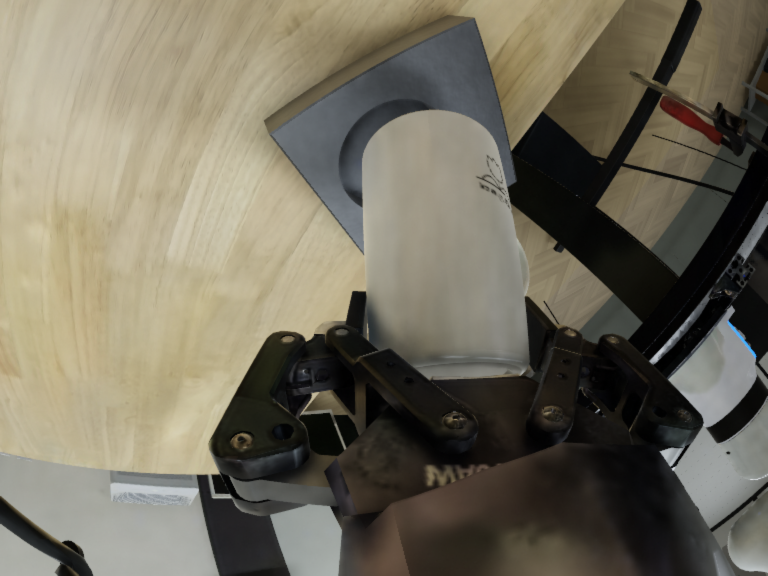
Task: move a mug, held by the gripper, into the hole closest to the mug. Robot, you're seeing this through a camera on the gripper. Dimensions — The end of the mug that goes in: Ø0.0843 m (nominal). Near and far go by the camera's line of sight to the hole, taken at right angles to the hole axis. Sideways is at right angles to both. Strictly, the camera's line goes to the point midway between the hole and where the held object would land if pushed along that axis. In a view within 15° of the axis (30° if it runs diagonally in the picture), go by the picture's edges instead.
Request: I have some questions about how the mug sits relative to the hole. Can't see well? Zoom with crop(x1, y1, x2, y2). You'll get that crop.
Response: crop(260, 0, 710, 450)
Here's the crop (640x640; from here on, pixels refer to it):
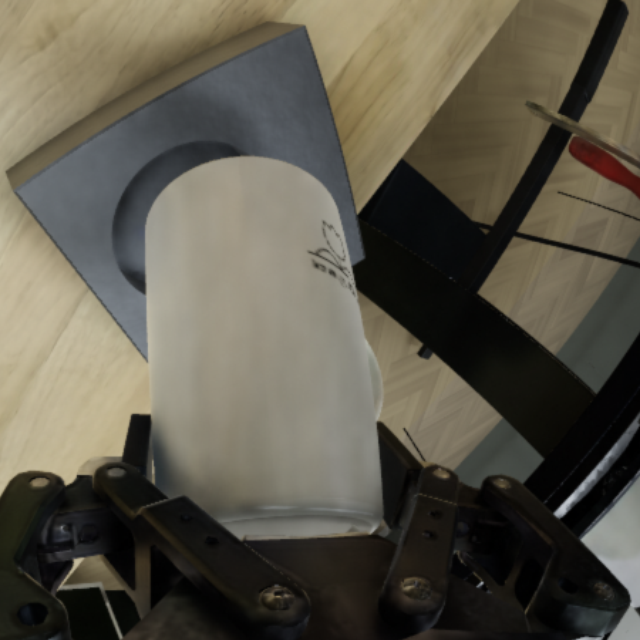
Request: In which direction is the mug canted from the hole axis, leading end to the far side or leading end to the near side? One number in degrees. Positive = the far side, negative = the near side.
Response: 4
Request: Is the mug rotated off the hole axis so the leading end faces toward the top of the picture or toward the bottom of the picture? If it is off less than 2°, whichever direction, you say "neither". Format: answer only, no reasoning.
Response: up
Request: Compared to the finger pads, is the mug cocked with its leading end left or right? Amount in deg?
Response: 1° left
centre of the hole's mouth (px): (197, 226)
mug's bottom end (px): (243, 234)
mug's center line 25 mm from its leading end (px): (248, 277)
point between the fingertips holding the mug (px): (255, 433)
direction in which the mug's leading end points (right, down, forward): [0.00, -0.89, 0.45]
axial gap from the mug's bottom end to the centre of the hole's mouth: 33.4 mm
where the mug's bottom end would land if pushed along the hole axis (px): (208, 207)
